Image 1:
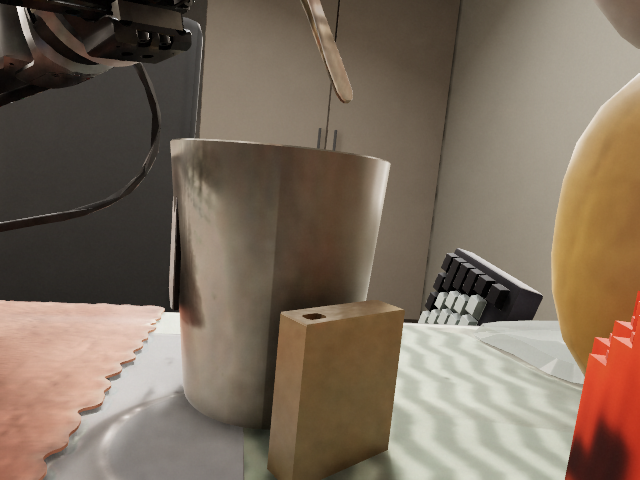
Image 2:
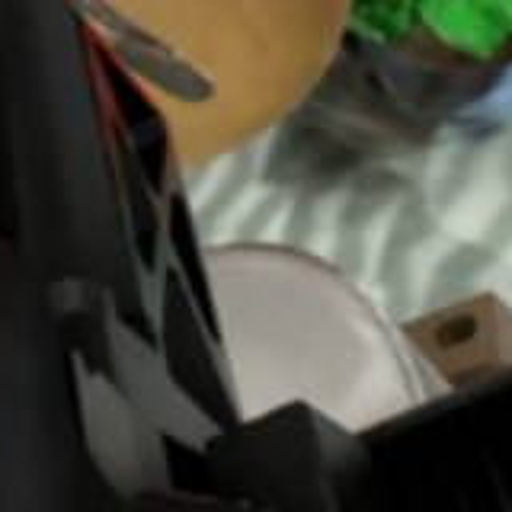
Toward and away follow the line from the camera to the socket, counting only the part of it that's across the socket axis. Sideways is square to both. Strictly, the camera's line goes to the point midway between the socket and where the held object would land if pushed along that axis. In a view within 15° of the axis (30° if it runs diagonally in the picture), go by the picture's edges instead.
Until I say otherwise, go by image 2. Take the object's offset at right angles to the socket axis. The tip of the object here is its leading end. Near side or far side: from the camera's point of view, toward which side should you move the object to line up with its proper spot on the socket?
Near side
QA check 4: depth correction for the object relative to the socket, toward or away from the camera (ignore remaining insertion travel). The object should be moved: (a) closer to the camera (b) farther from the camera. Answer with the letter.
a
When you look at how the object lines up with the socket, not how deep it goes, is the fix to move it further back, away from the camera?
No
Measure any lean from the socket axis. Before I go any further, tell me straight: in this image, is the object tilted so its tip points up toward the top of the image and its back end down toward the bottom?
Yes
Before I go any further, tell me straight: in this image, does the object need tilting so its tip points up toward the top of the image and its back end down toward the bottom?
No
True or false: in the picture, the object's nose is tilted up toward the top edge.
True
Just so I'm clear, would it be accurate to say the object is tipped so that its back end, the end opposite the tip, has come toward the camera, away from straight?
Yes
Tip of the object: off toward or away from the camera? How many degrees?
Away, 28°
